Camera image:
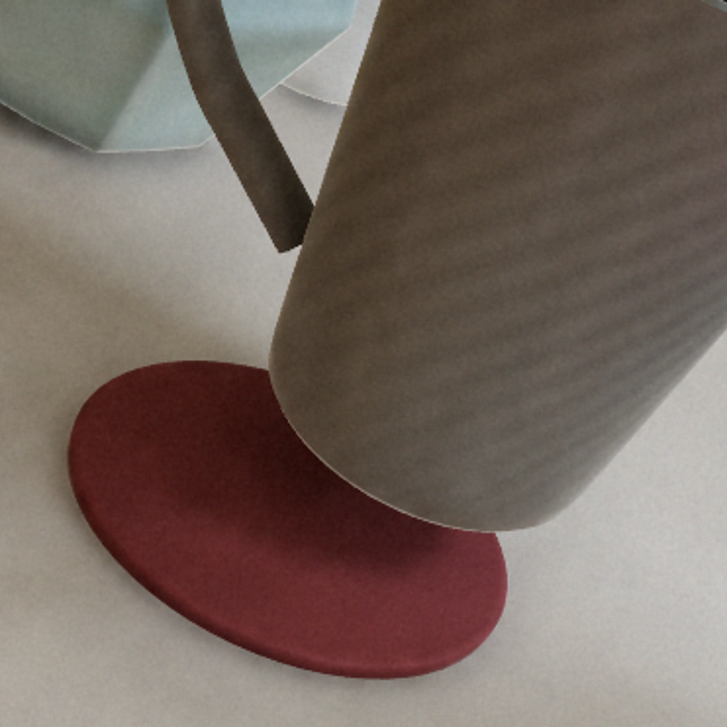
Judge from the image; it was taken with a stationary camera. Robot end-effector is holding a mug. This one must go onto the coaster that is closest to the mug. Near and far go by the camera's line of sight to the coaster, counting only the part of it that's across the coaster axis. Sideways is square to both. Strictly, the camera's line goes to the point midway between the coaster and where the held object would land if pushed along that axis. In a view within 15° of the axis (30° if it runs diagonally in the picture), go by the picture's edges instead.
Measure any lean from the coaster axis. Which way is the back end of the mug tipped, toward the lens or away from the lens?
Toward the lens
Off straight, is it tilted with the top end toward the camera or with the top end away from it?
Top toward
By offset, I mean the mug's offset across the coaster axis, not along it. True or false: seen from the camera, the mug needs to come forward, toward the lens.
True
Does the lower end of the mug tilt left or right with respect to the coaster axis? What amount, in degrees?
Left, 0.9 degrees
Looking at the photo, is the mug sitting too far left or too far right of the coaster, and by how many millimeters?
Too far right, 14.5 mm
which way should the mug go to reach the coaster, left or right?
left
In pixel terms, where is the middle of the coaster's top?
[294, 502]
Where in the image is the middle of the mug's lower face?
[422, 419]
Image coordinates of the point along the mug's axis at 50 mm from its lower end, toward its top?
[547, 195]
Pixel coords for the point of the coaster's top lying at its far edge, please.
[351, 398]
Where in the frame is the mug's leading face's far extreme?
[460, 342]
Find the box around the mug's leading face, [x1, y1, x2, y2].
[266, 312, 575, 536]
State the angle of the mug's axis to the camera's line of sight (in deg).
58.0 degrees
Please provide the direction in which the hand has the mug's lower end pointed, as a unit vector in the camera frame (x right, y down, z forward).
[-0.30, 0.64, 0.71]
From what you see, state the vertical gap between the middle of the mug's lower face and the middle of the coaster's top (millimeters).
20.7 mm
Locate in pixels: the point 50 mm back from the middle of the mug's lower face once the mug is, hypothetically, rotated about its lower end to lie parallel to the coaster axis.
[545, 186]
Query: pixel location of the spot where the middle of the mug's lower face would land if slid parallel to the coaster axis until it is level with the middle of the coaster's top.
[378, 504]
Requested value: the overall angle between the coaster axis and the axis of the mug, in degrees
3.2 degrees
